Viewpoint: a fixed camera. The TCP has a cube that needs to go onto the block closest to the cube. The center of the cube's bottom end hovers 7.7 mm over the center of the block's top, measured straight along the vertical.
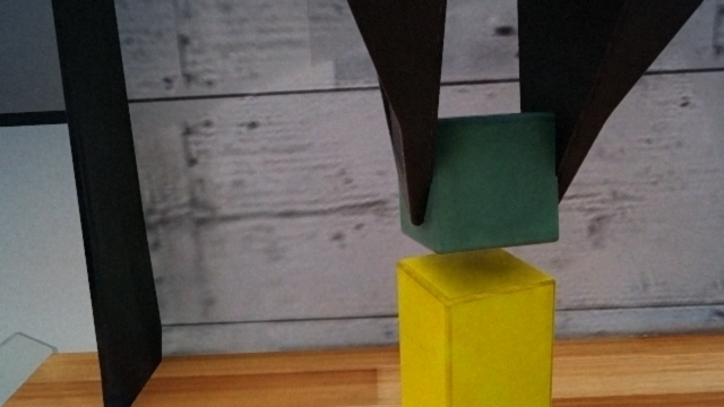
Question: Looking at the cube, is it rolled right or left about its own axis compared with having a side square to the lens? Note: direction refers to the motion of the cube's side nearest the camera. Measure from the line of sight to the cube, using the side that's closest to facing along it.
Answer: Right

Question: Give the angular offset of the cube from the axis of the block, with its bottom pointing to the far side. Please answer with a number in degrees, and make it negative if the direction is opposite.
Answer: -9

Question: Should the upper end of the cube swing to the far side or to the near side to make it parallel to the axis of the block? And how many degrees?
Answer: Near side, 9°

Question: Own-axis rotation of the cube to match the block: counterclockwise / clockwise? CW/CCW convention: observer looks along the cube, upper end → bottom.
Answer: Counterclockwise

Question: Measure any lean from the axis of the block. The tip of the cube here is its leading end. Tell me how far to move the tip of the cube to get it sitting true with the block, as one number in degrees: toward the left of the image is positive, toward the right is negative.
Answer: 2°

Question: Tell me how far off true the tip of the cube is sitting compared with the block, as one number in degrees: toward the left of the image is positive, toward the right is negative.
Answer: -2°

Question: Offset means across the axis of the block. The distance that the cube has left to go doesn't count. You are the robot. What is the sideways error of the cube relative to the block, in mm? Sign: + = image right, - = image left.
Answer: +1 mm

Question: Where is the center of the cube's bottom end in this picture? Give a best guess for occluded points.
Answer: (475, 238)

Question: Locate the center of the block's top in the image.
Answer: (472, 268)

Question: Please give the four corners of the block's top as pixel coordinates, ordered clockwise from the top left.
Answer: (395, 259), (492, 241), (557, 277), (446, 301)

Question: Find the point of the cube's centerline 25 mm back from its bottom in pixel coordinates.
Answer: (470, 133)

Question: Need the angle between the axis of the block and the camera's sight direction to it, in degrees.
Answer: 68°

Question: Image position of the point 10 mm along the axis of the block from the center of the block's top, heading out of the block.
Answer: (471, 229)

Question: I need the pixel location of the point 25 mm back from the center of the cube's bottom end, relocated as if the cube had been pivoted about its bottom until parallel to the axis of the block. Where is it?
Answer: (474, 135)

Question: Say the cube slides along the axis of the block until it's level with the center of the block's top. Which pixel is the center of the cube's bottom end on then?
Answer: (475, 268)
